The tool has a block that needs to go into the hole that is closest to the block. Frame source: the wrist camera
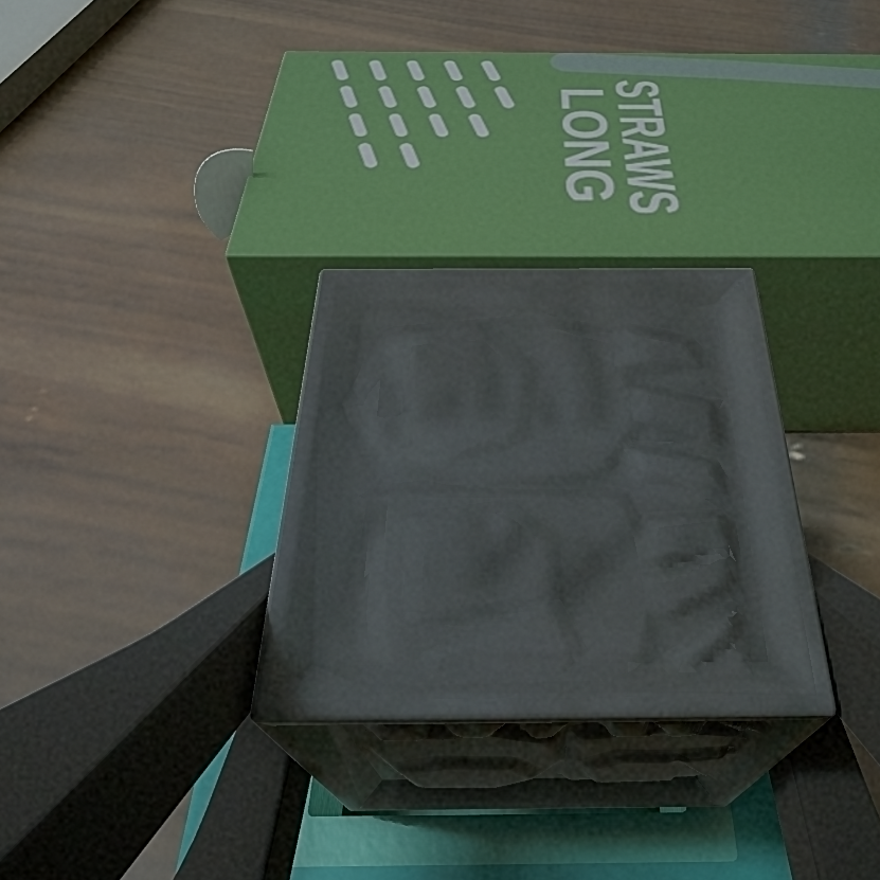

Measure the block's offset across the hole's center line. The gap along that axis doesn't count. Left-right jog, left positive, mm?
5.8 mm
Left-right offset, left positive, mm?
-5.8 mm
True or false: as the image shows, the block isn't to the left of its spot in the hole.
True
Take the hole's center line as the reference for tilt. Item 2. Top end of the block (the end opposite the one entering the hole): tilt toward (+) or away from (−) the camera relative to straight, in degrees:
5.6°
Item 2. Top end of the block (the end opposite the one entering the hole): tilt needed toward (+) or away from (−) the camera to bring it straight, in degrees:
-5.6°
